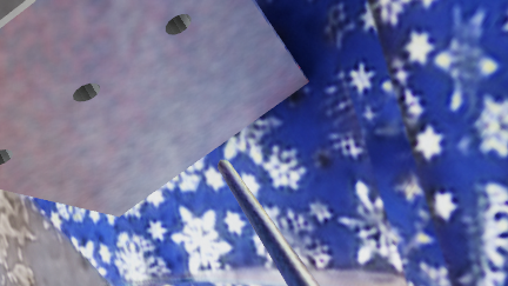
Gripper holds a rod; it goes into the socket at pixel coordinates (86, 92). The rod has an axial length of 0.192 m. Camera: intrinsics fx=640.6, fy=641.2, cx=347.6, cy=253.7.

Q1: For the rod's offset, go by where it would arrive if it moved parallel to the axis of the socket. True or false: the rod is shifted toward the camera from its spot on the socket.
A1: False
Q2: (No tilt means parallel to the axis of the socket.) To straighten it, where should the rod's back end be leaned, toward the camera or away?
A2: It should be leaned away from the camera.
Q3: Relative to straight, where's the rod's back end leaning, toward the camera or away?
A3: It's leaning toward the camera.
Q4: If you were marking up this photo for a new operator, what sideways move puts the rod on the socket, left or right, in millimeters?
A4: Left, 14.2 mm
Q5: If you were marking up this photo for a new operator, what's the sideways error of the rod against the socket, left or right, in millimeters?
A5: Right, 14.2 mm
